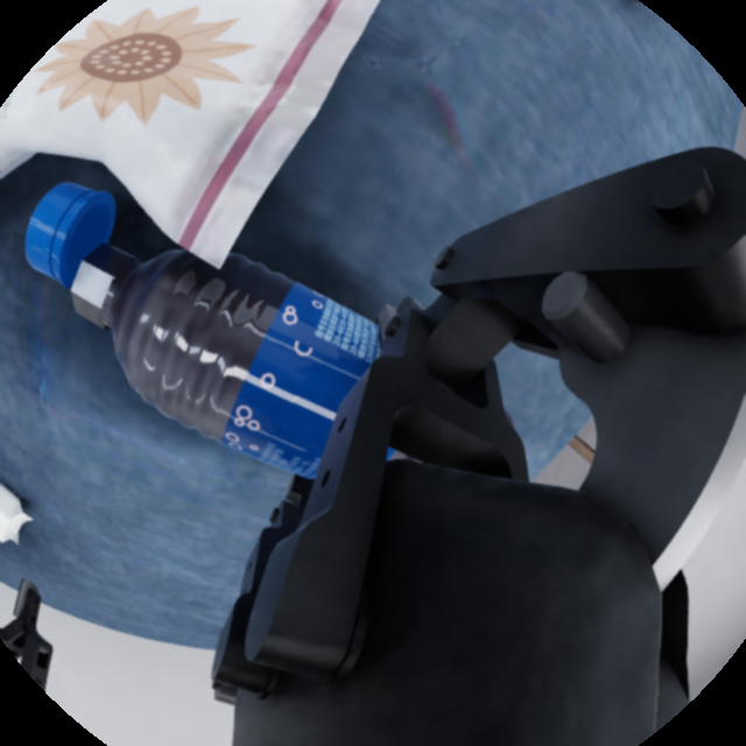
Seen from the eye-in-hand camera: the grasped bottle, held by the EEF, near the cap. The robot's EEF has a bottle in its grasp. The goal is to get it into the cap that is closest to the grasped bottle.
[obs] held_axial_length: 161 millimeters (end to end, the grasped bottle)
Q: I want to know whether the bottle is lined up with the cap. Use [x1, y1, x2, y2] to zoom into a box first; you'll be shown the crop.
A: [0, 90, 320, 410]
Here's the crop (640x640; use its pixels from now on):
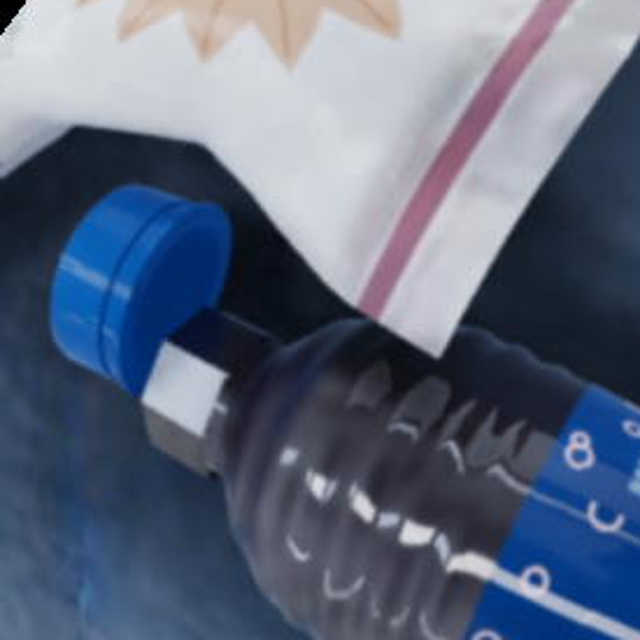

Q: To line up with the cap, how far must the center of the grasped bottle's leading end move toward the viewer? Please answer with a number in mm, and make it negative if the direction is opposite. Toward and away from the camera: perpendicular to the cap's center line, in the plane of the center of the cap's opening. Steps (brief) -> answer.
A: Leading end at (191, 377), cap at (178, 301)
Gap along the axis ≈ 4.7 mm
Pushed straight in, it lands at (171, 368)
Its miss has a component of 19.7 px away from the viewer
Scale that way ≈ 2.4 px/mm
Offset = 19.7 / 2.4 = 8.2 mm
So: 8.2

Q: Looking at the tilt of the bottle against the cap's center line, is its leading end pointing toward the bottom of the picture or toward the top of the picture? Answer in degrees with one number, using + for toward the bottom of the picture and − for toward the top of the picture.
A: -4

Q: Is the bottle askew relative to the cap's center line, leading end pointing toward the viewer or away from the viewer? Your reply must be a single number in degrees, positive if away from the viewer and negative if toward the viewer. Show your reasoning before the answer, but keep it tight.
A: If it were straight, the bottle would be seen about 65° from end-on
It's seen about 55° from end-on
Its back end leans 65 - 55 = 10° toward the viewer, so its leading end points away from the viewer
So: 10

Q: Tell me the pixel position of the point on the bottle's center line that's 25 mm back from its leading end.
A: (295, 433)

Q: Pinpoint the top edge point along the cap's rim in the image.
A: (213, 230)

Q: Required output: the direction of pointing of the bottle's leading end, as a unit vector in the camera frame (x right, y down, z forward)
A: [-0.85, -0.42, -0.31]

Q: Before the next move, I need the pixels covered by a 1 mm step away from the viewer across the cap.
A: 2.6

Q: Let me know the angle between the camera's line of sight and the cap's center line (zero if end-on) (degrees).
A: 62
